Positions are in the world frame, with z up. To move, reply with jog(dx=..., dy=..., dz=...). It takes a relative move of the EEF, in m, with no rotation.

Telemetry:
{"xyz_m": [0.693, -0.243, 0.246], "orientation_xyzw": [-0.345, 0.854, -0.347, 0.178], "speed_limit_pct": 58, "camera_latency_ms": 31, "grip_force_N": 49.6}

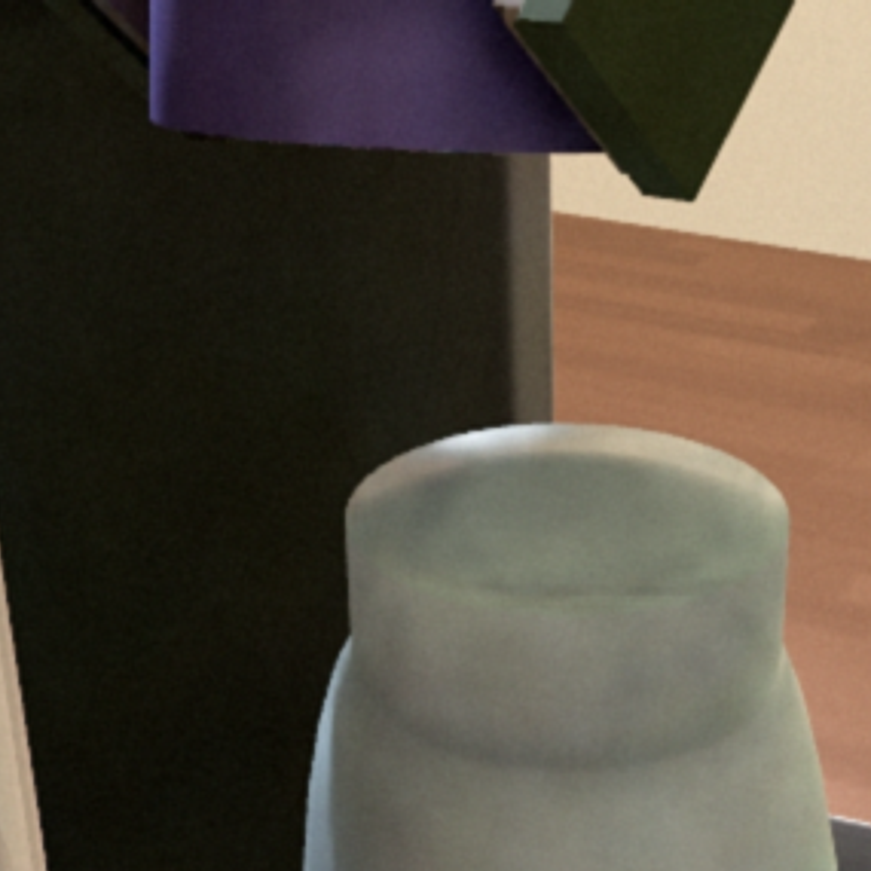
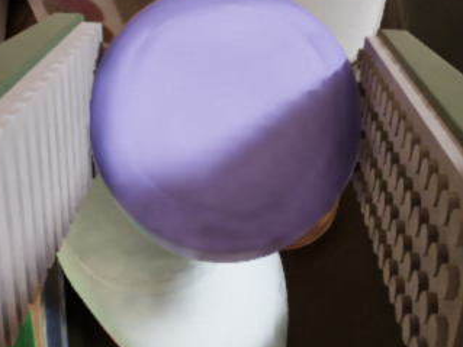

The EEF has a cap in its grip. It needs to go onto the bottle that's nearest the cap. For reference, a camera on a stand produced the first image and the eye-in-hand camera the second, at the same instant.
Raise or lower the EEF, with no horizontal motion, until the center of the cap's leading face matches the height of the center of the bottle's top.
jog(dx=0.000, dy=0.000, dz=-0.029)

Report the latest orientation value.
[-0.345, 0.854, -0.347, 0.178]

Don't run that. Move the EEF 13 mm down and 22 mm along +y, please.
jog(dx=0.000, dy=0.022, dz=-0.013)
